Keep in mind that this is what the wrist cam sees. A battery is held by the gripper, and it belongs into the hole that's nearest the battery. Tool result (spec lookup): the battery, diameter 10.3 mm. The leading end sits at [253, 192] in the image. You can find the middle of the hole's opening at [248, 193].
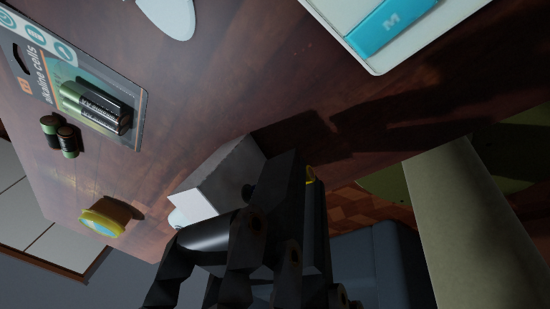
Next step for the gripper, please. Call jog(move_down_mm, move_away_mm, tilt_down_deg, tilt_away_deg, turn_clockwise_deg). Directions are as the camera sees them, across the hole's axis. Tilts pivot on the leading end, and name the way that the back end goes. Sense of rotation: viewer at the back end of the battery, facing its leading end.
jog(-0.2, 2.3, 5, -4, 0)
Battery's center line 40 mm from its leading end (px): [305, 175]
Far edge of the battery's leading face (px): [257, 192]
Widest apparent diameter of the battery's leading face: 14 px
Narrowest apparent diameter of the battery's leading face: 9 px
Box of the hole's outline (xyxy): [242, 185, 254, 202]
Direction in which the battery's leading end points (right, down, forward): [-0.81, 0.35, 0.48]
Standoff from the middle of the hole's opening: 6.9 mm
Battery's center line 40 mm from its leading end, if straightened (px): [305, 181]
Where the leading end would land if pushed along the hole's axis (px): [246, 194]
